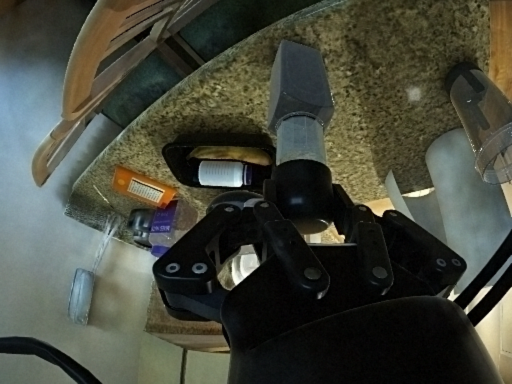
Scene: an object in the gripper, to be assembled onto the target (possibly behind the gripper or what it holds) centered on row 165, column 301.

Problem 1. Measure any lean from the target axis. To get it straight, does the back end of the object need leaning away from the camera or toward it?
Toward the camera

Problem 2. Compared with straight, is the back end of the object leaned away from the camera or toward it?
Away from the camera

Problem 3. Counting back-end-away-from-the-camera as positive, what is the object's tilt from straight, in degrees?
2.8 degrees
